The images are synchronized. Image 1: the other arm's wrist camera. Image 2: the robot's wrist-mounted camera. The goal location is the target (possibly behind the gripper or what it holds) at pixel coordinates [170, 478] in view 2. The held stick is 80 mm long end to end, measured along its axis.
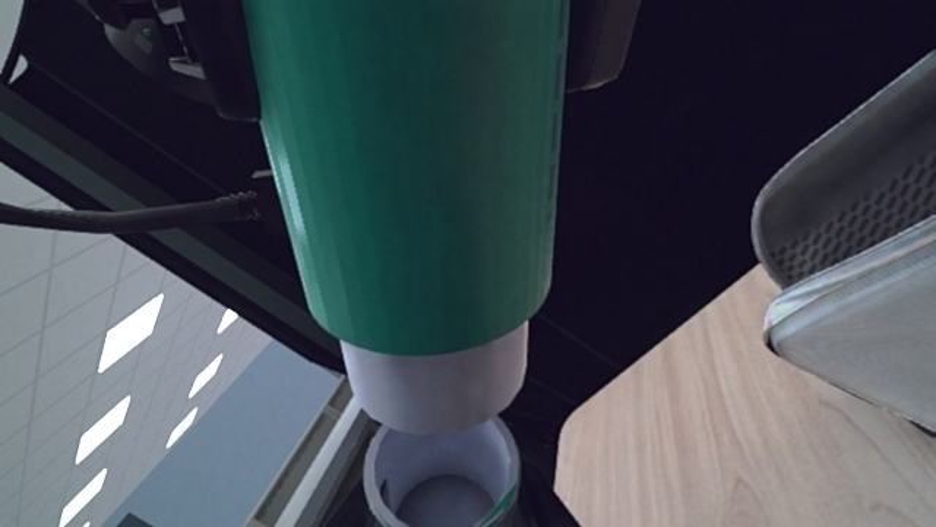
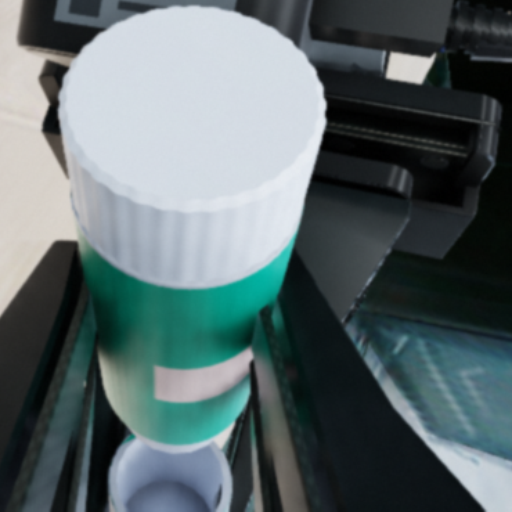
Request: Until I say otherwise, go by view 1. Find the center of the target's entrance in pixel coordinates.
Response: (442, 461)

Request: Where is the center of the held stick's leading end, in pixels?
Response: (438, 362)

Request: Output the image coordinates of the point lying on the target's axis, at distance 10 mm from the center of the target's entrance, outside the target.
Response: (439, 428)

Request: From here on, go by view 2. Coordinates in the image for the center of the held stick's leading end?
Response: (175, 394)

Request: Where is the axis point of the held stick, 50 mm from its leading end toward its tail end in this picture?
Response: (182, 256)

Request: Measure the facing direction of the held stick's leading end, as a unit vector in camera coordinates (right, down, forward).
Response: [0.04, 0.56, 0.83]

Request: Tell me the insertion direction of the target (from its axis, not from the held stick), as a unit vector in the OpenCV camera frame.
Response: [0.02, 0.68, 0.73]

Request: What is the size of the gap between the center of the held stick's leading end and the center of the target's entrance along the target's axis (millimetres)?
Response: 29 mm

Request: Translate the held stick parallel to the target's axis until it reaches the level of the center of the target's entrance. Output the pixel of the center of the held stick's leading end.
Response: (171, 464)

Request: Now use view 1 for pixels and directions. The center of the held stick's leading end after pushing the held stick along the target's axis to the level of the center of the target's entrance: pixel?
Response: (445, 478)

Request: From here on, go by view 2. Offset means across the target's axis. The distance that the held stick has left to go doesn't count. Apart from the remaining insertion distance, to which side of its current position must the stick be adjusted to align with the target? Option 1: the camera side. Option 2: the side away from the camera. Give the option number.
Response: 1

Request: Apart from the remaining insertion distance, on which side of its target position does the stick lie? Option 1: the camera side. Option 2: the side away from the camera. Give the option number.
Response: 2

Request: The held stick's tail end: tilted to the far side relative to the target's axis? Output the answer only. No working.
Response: No

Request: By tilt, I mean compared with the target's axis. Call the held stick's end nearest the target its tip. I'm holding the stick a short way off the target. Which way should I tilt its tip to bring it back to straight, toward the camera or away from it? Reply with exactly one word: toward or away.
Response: toward

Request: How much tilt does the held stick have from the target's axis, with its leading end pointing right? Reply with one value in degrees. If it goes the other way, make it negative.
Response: 0

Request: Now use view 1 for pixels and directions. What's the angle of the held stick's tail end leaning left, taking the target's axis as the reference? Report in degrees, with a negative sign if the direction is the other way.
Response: +1
